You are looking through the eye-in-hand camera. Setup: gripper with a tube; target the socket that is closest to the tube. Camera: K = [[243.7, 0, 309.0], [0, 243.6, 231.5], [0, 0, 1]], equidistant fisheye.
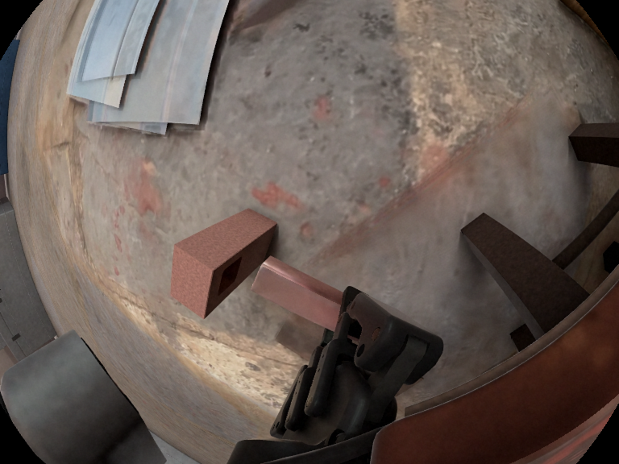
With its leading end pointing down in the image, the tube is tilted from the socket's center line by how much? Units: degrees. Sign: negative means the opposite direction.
1.2

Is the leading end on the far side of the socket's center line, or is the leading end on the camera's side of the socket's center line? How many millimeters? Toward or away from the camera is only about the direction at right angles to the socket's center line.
Can't tell exactly from this view: probably between 7.0 mm to the camera's side and 4.0 mm to the far side. I'd look again from closer, or from another side.

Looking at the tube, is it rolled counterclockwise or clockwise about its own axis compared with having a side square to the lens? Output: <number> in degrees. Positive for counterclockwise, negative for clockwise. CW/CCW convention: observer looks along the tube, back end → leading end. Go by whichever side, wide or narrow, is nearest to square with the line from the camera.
26.9

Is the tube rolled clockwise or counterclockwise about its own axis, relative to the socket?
clockwise

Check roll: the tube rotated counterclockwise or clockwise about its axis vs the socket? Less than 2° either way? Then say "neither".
clockwise

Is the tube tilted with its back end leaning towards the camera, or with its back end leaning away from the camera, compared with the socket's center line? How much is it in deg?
4.3° away

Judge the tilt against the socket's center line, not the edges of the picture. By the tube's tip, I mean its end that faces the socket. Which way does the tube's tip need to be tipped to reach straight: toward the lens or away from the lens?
Away from the lens, by 4.3°.
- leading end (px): [260, 272]
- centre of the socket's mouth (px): [229, 276]
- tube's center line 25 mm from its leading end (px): [290, 287]
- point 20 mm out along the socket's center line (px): [252, 289]
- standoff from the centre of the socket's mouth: 19.2 mm
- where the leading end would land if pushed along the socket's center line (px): [239, 260]
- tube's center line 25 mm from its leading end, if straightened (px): [289, 288]
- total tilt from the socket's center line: 4.5°
